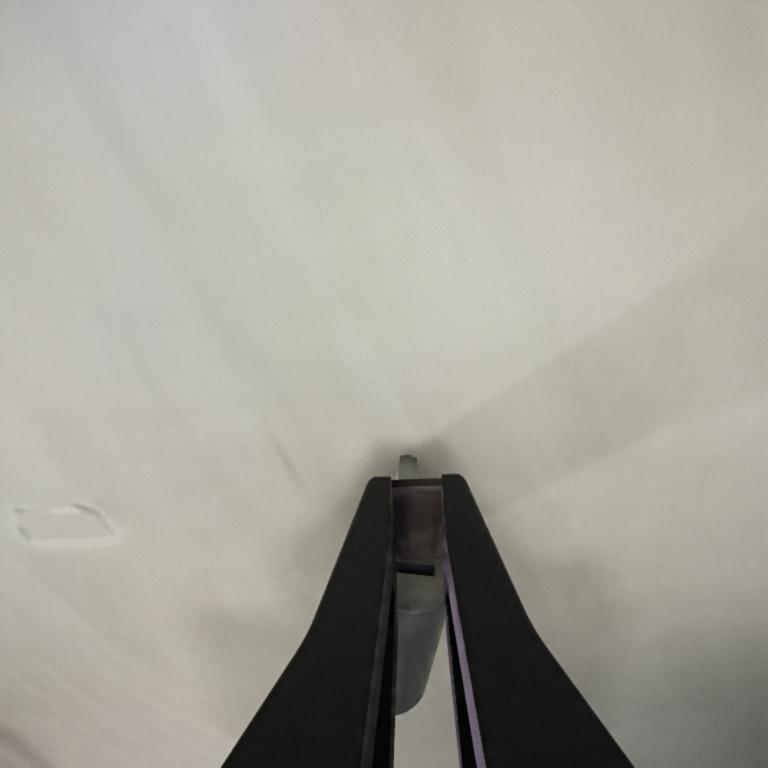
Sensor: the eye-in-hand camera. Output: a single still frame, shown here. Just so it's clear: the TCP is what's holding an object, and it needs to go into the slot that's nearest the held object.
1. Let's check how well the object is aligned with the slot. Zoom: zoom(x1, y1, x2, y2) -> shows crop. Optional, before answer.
zoom(310, 430, 470, 590)
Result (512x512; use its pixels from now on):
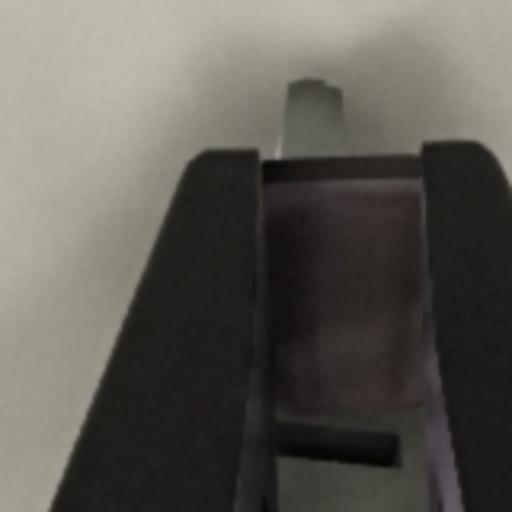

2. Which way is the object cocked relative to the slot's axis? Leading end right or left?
Right

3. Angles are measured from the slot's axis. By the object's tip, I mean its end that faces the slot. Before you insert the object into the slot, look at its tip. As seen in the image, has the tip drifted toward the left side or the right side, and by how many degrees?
The right side, 10 degrees

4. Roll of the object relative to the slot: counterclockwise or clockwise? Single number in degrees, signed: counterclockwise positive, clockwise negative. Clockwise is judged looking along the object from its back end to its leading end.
1

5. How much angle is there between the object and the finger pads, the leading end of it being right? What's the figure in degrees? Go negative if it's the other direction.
1

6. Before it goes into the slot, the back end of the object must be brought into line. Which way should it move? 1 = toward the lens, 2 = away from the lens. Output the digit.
2

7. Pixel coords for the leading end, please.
[353, 403]

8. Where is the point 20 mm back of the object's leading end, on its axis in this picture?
[334, 171]

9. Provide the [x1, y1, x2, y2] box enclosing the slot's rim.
[219, 415, 401, 469]

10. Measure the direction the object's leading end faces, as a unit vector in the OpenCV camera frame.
[0.08, 0.71, 0.70]

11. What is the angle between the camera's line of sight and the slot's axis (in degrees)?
39°

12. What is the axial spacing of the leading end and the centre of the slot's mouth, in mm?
3.7 mm

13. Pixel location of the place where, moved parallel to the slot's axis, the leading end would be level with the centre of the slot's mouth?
[342, 446]

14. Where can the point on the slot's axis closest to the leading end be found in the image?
[320, 398]
